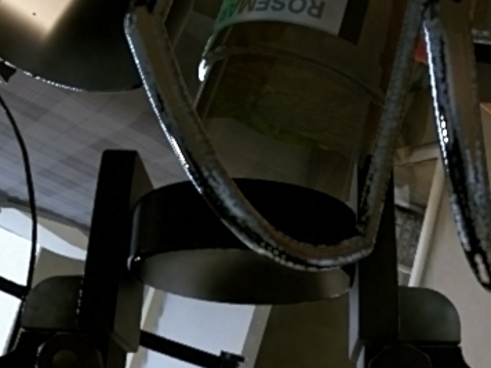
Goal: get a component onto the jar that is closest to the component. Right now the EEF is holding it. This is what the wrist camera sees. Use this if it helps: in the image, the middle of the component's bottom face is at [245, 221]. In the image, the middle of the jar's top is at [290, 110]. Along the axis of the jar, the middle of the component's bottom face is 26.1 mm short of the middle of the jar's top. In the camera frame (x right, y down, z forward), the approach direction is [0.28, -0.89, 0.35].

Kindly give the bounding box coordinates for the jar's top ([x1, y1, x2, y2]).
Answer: [209, 63, 377, 149]
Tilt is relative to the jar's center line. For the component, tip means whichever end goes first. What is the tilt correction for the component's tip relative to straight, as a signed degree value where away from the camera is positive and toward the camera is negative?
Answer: -6°
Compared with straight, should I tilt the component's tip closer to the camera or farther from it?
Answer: Closer to the camera.
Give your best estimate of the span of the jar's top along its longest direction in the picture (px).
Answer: 174 px
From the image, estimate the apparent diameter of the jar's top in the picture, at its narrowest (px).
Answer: 72 px
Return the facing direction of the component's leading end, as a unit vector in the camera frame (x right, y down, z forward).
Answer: [0.03, -0.90, 0.43]
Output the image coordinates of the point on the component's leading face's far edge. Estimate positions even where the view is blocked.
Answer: [238, 253]
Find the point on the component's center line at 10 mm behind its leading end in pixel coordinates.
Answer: [243, 269]
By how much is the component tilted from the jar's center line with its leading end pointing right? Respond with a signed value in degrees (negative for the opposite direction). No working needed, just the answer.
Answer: -13
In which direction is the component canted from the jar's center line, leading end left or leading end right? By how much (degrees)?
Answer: Left, 13°
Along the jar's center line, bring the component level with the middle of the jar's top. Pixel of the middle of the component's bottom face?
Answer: [281, 107]
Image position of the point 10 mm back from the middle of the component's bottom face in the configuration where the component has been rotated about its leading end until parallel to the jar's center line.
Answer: [230, 268]
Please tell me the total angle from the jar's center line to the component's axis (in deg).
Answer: 15°
